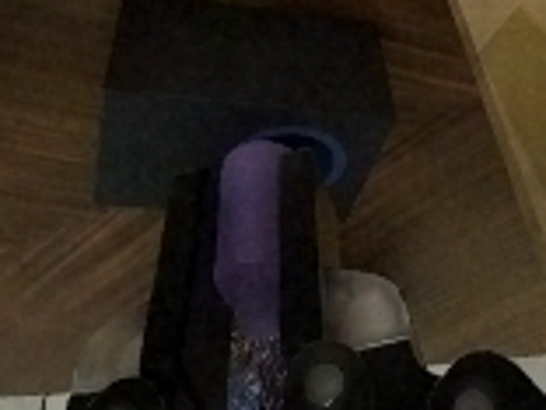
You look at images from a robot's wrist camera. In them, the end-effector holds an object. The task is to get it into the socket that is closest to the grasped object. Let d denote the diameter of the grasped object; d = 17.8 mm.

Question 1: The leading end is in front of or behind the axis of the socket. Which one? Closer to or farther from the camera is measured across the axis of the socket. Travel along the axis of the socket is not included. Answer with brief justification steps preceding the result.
Leading end at (262, 165), socket at (287, 164)
Gap along the axis ≈ 8.6 mm
Pushed straight in, it lands at (261, 132)
Its miss has a component of 33.8 px toward the viewer
Scale that way ≈ 2.73 px/mm
Offset = 33.8 / 2.73 = 12.4 mm
Answer: in front

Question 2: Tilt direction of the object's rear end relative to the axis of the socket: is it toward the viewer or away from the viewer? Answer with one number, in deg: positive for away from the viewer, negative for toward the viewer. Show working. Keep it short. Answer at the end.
Leading end at (262, 165)
30 mm back along its center line: (260, 310)
If it were straight, that would be at (265, 314)
The difference has a component of 3.8 px toward the viewer
At about 2.75 px/mm, that's 3.8 / 2.75 = 1.4 mm
Its rear end leans asin(1.4 / 30) = 3° that way, so its leading end points away from the viewer
Answer: -3

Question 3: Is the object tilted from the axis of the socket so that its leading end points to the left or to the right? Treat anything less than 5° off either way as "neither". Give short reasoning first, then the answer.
Leading end at (262, 165)
30 mm back along its center line: (260, 310)
If it were straight, that would be at (265, 314)
The difference has a component of 4.0 px to the left
At about 5.73 px/mm, that's 4.0 / 5.73 = 0.7 mm
Its rear end leans asin(0.7 / 30) = 1° that way, so its leading end points to the right
Answer: neither

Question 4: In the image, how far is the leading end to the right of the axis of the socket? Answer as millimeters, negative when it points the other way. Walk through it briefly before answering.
Leading end at (262, 165), socket at (287, 164)
Gap along the axis ≈ 8.6 mm
Pushed straight in, it lands at (261, 132)
Its miss has a component of 24.4 px to the left
Scale that way ≈ 4.39 px/mm
Offset = 24.4 / 4.39 = 5.6 mm
Answer: -5.6

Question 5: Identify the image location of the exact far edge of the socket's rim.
(287, 192)

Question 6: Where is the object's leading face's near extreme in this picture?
(260, 139)

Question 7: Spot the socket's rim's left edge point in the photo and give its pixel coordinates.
(239, 167)

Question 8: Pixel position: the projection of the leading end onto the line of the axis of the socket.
(289, 198)

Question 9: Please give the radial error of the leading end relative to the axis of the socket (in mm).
13.6
